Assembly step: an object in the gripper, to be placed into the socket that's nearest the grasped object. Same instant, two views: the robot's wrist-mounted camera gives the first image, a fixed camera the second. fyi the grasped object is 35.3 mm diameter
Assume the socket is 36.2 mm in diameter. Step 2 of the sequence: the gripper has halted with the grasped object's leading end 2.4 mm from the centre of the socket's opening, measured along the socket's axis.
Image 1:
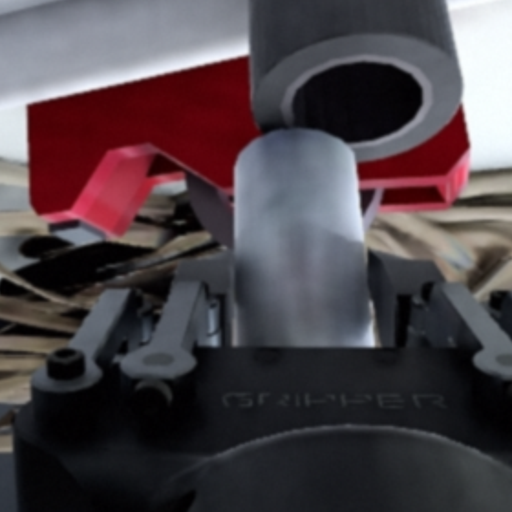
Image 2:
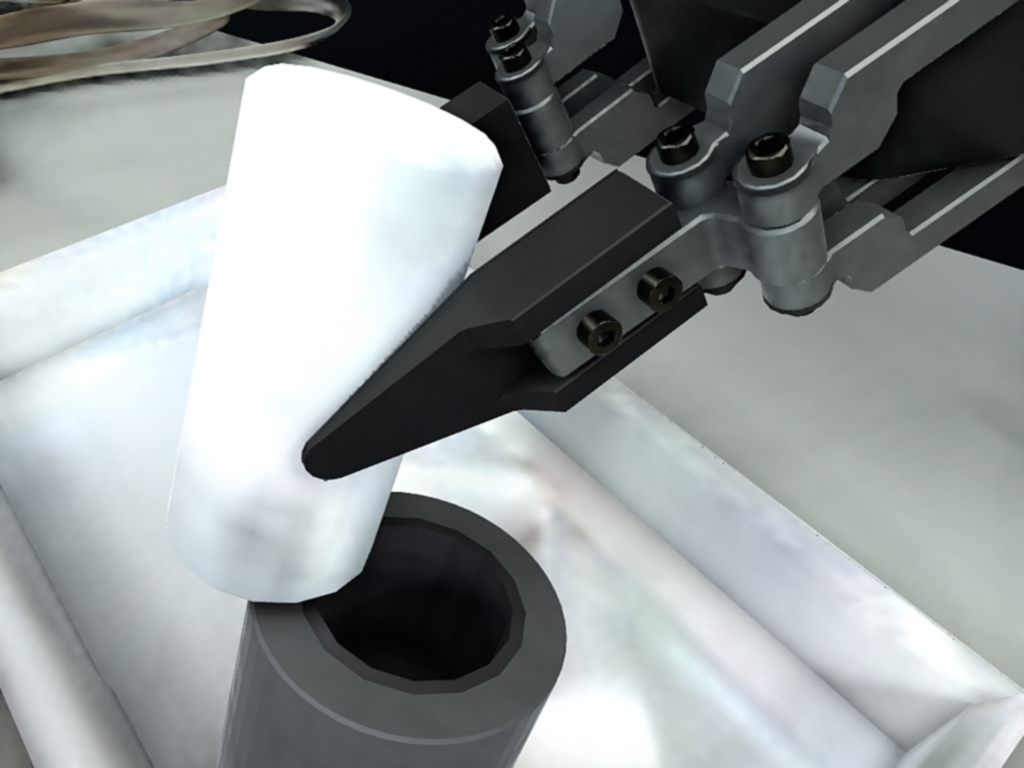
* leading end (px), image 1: (295, 161)
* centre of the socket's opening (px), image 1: (356, 105)
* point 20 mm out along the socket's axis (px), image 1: (363, 165)
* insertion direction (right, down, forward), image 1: [-0.03, -0.84, 0.54]
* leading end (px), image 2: (270, 536)
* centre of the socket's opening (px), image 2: (417, 595)
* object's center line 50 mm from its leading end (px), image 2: (335, 290)
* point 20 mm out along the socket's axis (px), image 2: (445, 514)
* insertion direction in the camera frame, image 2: [-0.30, 0.82, 0.48]
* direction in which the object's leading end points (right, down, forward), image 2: [-0.33, 0.83, 0.44]
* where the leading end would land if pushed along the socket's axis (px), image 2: (268, 546)
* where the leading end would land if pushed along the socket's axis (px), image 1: (294, 154)
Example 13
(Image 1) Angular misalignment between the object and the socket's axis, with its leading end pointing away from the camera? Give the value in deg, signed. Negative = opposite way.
+3
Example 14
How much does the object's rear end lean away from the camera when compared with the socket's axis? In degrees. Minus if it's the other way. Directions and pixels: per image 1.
-3
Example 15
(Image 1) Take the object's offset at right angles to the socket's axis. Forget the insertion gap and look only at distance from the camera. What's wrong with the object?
Too far from the camera.
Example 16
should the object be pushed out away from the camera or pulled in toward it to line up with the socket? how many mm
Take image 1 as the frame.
pulled in toward the camera, 21.2 mm
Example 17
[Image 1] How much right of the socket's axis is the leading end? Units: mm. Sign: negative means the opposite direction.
-19.0
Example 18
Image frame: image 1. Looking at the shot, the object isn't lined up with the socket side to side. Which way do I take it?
Right
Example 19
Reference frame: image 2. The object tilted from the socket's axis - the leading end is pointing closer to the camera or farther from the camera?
closer
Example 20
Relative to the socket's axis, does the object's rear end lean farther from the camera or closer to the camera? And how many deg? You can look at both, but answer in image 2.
farther, 2°
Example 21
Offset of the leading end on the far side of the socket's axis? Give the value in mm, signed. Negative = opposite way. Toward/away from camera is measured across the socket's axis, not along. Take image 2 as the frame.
+3.7
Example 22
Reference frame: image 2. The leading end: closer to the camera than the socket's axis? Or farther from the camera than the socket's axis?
farther
